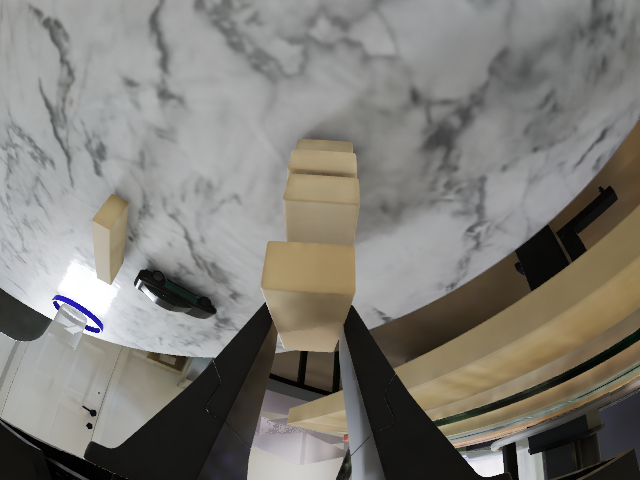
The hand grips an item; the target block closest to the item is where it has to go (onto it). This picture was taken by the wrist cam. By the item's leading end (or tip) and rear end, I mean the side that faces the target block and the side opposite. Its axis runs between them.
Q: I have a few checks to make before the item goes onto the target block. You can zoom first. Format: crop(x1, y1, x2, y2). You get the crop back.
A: crop(170, 110, 440, 380)
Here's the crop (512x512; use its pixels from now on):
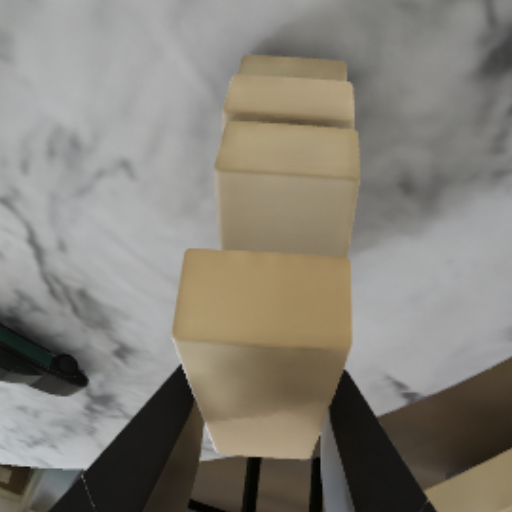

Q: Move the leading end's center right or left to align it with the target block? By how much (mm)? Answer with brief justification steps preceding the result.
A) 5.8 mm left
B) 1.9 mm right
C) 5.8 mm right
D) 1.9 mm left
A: Leading end at (266, 349), target block at (280, 307)
Gap along the axis ≈ 12.9 mm
Pushed straight on, it lands at (272, 298)
Its miss has a component of 9.1 px left
Scale that way ≈ 4.74 px/mm
Offset = 9.1 / 4.74 = 1.9 mm
Final answer: B

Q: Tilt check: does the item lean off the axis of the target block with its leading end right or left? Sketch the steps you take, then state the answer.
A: Leading end at (266, 349)
10 mm back along its center line: (263, 398)
If it were straight, that would be at (262, 394)
The difference has a component of 1.7 px right
At about 5.37 px/mm, that's 1.7 / 5.37 = 0.3 mm
Its rear end leans asin(0.3 / 10) = 2° that way, so its leading end points left
Final answer: Left

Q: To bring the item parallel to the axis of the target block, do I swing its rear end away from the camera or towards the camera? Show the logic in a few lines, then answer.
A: If it were straight, the item would be seen about 57° from end-on
It's seen about 68° from end-on
Its rear end leans 68 - 57 = 11° away from the camera, so its leading end points towards the camera
Final answer: Towards

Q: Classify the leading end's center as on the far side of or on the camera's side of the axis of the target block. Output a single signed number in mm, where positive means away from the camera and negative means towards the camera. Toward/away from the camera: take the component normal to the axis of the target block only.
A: -2.8

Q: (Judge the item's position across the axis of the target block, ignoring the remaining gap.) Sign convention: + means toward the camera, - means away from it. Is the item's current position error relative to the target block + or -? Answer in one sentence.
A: The error is +.
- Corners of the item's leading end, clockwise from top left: (183, 244), (352, 254), (312, 406), (220, 400)
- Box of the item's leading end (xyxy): [183, 244, 352, 406]
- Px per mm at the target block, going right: 4.7
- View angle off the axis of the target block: 53°
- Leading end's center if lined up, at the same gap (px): (275, 358)
